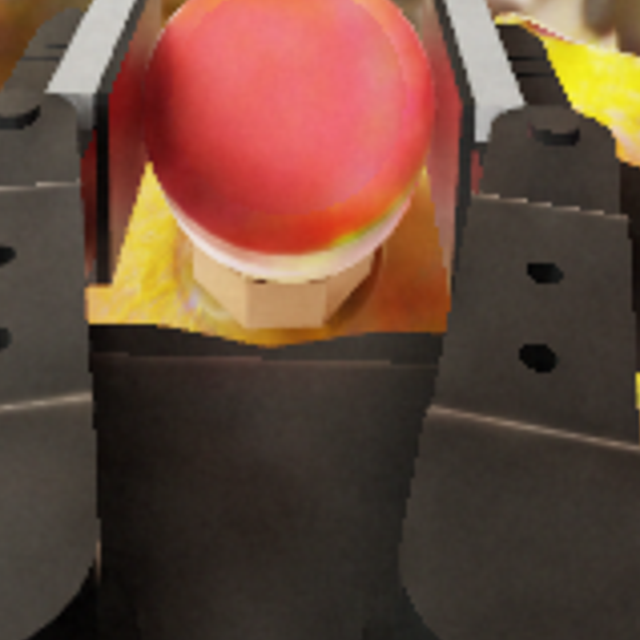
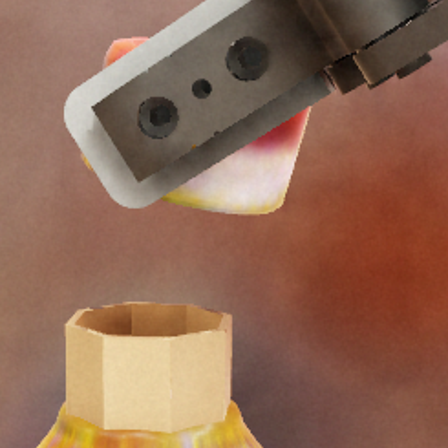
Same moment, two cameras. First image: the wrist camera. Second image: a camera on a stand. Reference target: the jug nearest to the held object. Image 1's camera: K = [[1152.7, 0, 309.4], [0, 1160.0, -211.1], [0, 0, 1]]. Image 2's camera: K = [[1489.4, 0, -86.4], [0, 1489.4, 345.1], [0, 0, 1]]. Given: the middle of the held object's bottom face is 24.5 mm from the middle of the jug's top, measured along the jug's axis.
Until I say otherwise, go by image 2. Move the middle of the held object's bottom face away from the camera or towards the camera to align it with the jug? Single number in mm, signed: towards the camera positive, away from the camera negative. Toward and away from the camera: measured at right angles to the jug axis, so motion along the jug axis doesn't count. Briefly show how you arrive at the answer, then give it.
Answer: Image 2: bottom at (179, 183), jug at (149, 319)
Image 1: bottom at (288, 140), jug at (284, 189)
Let g be the gap along the axis, d the offset away from image 2's camera, and s the offset to the right in image 2
s ≈ 5.2 mm
In image 2 it looks 23.6 mm out along the axis: 0.97 g + 0.23 d = 23.6
In image 1 it looks 0.3 mm across the axis (right is positive): 0.98 d + 0.21 s = 0.3
Solving: g = 24.5 mm, d = -0.8 mm
Answer: -0.8
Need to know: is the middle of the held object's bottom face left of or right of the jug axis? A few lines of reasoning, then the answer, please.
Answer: Bottom at (179, 183), jug at (149, 319)
Gap along the axis ≈ 24.5 mm
Pushed straight on, it lands at (178, 320)
Its miss has a component of 29.6 px right
Scale that way ≈ 5.65 px/mm
Offset = 29.6 / 5.65 = 5.2 mm
Answer: Right
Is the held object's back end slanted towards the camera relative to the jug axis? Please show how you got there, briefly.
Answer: If it were straight, the held object would be seen about 82° from end-on
It's seen about 79° from end-on
Its back end leans 82 - 79 = 3° towards the camera, so its bottom points away from the camera
Answer: Yes
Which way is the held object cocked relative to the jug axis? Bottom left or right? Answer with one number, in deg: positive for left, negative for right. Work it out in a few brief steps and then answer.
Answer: Bottom at (179, 183)
10 mm back along its center line: (194, 128)
If it were straight, that would be at (179, 126)
The difference has a component of 14.8 px right
At about 5.88 px/mm, that's 14.8 / 5.88 = 2.5 mm
Its back end leans asin(2.5 / 10) = 14° that way, so its bottom points left
Answer: 14
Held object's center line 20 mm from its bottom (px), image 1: (289, 97)
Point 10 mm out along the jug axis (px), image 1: (285, 157)
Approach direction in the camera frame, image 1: [-0.04, 0.72, 0.70]
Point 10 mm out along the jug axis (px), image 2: (149, 264)
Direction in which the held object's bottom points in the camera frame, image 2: [-0.20, 0.92, 0.34]
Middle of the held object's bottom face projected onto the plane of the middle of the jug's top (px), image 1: (284, 223)
